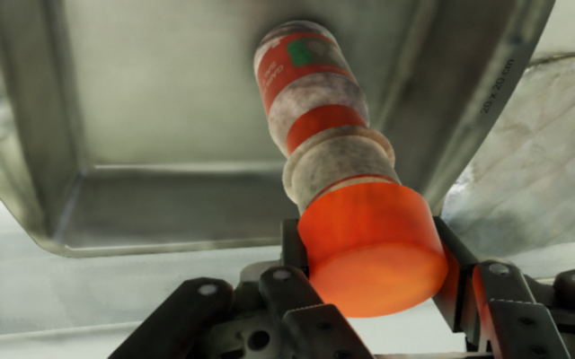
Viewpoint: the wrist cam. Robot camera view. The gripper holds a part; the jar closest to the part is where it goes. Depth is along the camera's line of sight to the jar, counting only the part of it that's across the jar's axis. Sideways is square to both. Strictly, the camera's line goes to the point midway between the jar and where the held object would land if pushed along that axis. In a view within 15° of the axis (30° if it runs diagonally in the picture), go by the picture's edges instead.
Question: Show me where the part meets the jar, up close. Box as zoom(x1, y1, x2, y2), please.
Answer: zoom(240, 100, 460, 320)
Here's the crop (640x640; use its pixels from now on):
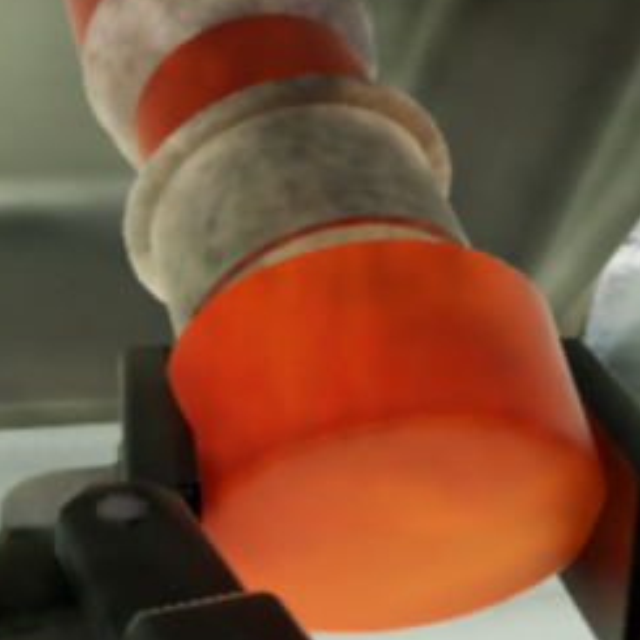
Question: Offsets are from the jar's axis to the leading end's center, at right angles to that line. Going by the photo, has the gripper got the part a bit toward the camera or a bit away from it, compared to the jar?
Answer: A bit toward the camera, 8.9 mm.
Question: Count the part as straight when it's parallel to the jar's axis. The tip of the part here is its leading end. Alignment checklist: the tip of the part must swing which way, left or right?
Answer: left
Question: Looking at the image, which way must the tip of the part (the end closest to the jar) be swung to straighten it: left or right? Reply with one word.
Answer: left
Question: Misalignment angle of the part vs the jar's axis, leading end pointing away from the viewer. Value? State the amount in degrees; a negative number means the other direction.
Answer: -2
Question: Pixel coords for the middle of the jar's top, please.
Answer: (335, 330)
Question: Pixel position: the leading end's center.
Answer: (358, 364)
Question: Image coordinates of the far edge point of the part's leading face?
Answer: (397, 459)
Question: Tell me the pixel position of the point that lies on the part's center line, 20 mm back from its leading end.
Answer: (390, 519)
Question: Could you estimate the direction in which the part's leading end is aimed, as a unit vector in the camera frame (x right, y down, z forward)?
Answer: [-0.06, -0.74, 0.67]
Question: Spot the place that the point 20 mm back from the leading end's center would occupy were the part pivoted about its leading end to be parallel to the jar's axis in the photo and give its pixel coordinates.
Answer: (416, 507)
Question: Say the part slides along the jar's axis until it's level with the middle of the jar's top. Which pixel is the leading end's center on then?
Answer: (325, 283)
